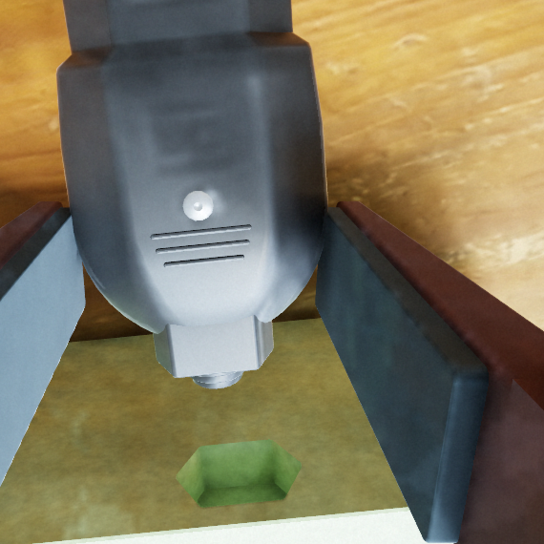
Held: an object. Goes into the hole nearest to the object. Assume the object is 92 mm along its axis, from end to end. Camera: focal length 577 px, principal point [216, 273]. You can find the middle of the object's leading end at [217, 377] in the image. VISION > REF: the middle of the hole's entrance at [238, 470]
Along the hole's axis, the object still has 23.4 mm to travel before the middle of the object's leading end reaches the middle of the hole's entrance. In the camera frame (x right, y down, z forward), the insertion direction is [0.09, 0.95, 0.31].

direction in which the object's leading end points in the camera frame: [0.10, 0.94, 0.31]
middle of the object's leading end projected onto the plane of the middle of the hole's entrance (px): [227, 478]
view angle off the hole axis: 53°
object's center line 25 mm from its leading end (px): [204, 253]
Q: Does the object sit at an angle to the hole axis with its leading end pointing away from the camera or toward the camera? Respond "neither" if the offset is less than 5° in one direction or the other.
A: neither
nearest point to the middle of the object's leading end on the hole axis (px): [229, 370]
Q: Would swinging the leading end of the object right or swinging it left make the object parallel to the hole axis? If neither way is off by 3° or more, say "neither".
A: neither
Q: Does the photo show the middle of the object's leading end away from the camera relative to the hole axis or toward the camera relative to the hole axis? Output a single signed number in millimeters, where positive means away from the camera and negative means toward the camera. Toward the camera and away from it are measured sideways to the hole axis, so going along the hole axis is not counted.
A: -2.0
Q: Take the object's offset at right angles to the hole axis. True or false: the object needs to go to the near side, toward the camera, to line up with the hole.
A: False
